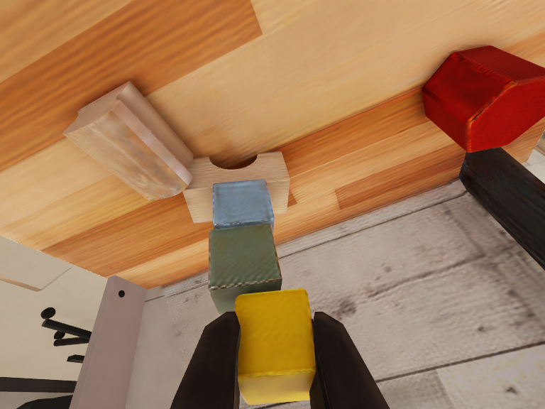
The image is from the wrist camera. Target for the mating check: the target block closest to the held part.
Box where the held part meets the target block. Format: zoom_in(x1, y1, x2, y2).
zoom_in(180, 209, 380, 409)
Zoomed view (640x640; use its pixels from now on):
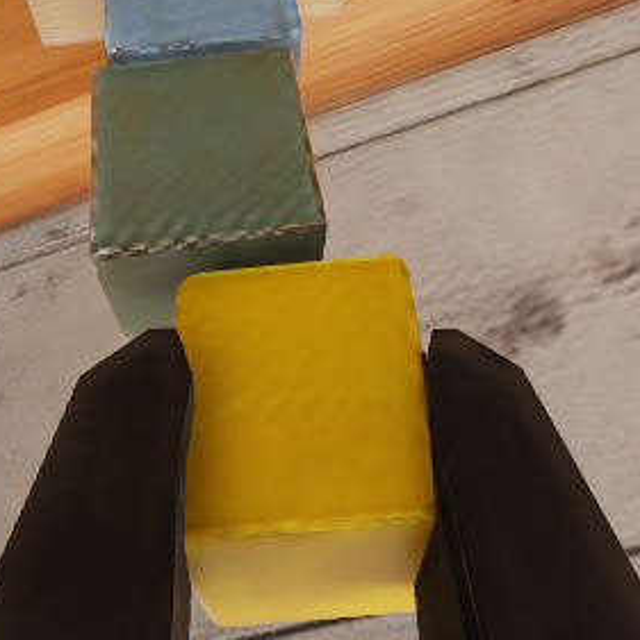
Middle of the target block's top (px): (216, 287)
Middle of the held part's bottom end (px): (303, 321)
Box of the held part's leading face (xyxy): [178, 248, 409, 382]
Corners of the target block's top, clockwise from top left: (86, 258), (329, 224), (318, 309), (120, 340)
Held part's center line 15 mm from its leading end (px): (308, 438)
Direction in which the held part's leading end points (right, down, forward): [-0.04, -0.61, 0.79]
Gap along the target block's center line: 5.9 mm
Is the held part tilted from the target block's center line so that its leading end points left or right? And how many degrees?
6.8 degrees right
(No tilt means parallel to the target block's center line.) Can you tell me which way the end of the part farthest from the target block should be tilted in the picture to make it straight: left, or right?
Right
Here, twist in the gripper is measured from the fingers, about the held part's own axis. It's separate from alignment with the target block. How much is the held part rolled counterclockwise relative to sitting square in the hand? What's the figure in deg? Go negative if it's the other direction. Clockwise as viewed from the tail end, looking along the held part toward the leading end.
+8.3
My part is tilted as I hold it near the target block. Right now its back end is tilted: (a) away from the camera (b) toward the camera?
b
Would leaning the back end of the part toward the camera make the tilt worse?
Yes
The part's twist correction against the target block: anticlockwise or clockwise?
The twist correction is clockwise.
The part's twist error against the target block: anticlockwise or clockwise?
The twist error is anticlockwise.
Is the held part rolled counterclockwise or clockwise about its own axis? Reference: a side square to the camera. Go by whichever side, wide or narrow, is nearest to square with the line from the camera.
Counterclockwise
